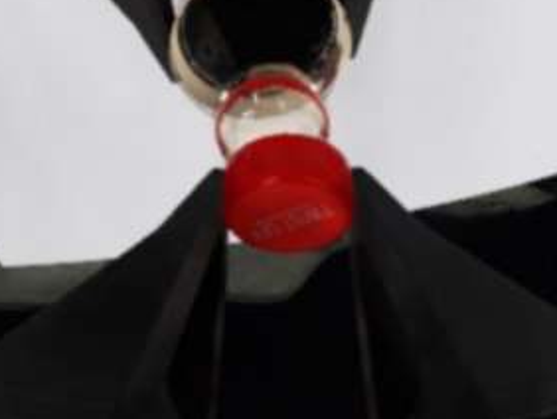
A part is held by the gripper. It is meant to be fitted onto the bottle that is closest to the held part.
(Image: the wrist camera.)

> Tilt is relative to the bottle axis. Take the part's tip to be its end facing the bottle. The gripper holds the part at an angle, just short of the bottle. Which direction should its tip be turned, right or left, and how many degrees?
Left, 6 degrees
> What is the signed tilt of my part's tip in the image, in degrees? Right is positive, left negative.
6°
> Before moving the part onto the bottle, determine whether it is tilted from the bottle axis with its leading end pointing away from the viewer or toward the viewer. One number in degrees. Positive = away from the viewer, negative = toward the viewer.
-7
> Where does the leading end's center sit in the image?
(287, 177)
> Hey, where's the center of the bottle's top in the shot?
(277, 161)
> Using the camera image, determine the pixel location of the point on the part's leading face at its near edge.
(279, 132)
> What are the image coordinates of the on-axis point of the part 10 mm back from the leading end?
(288, 211)
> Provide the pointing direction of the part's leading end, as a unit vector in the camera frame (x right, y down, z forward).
[-0.02, -0.61, 0.79]
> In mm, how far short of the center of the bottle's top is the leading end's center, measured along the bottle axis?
7 mm
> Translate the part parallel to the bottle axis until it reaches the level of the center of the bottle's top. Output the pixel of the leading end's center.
(284, 160)
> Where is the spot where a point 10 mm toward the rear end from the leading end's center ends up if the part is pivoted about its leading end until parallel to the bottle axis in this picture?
(292, 207)
